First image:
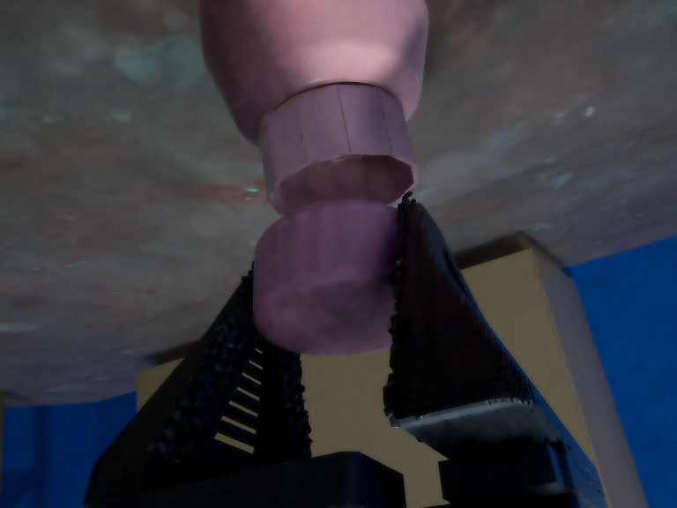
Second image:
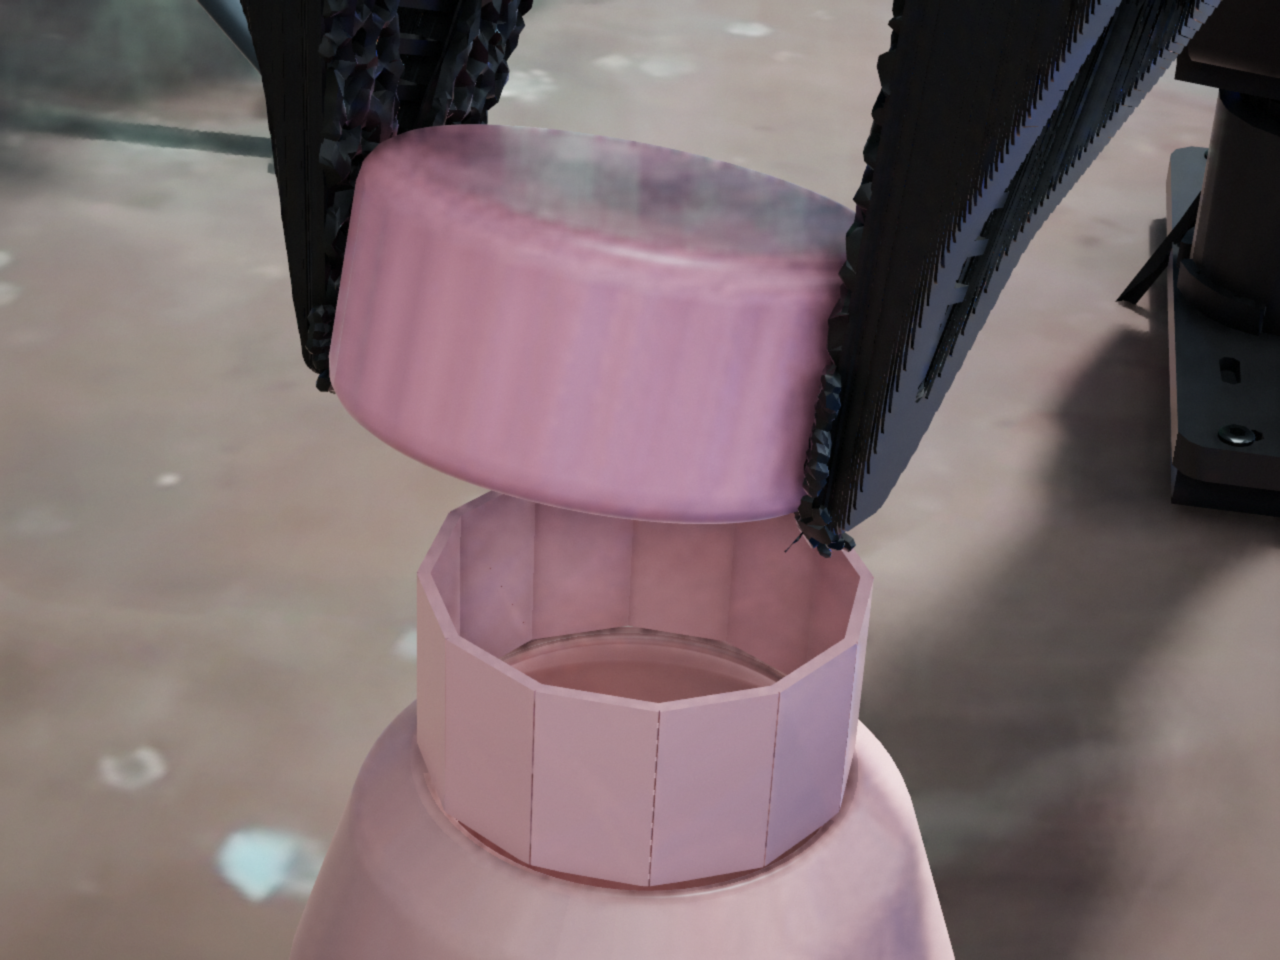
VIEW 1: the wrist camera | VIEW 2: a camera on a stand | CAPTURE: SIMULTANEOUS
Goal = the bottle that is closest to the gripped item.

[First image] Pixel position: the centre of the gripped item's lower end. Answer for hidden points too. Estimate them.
[341, 249]

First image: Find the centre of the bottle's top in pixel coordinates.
[344, 191]

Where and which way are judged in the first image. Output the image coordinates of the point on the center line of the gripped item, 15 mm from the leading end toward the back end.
[344, 291]

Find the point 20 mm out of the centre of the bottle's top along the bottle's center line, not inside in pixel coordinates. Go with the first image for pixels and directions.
[355, 251]

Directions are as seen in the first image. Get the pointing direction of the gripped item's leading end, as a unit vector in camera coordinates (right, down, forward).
[-0.07, -0.84, 0.54]

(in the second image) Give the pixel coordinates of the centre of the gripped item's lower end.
[588, 433]

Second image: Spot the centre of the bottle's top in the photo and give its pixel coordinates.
[646, 574]

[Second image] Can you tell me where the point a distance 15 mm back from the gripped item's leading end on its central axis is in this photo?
[615, 292]

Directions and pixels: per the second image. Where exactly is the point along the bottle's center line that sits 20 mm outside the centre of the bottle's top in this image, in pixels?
[655, 408]

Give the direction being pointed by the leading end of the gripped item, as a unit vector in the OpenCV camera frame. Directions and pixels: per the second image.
[-0.19, 0.93, 0.31]

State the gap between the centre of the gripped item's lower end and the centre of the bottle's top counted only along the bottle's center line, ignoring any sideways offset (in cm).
1.7

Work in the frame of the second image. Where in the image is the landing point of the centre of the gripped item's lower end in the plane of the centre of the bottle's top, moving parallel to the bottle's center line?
[583, 573]

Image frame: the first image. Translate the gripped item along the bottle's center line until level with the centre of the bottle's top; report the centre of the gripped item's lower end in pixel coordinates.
[332, 200]

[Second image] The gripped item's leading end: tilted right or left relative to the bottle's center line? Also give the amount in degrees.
8 degrees left

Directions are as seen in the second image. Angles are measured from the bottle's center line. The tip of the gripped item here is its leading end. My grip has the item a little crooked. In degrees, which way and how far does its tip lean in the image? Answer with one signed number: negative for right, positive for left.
8°

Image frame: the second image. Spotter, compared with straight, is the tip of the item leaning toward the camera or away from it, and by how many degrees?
Toward the camera, 13°

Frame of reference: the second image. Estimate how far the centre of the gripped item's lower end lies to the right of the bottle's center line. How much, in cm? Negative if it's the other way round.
-0.7

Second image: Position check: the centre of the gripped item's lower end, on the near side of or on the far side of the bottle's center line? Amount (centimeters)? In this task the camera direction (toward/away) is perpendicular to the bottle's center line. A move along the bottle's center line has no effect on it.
0.0 cm

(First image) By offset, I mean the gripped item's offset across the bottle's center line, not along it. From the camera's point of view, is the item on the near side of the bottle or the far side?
The far side.

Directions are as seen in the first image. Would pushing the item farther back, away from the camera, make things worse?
Yes
